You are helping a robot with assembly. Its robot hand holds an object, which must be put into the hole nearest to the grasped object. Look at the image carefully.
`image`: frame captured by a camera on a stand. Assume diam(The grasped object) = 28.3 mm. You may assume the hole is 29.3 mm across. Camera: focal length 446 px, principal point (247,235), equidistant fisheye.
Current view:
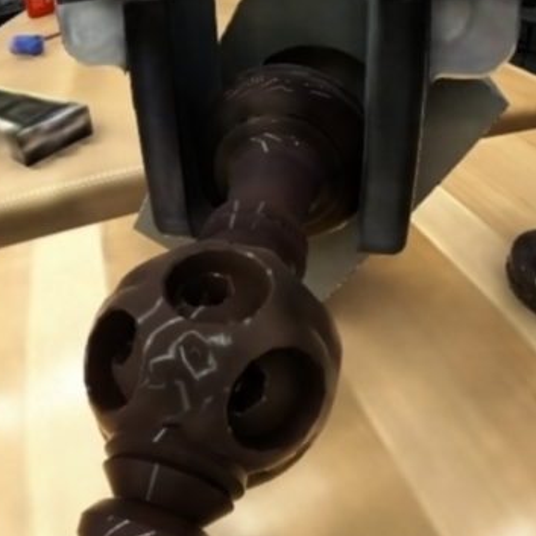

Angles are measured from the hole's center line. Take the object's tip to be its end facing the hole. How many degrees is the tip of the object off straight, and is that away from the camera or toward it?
2°, away from the camera

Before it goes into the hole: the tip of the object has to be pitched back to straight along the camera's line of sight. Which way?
Toward the lens

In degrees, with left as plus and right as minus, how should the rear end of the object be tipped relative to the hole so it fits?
+3°

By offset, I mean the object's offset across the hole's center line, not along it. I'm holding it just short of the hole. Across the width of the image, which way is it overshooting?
To the left.

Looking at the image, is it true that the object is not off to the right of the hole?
Yes
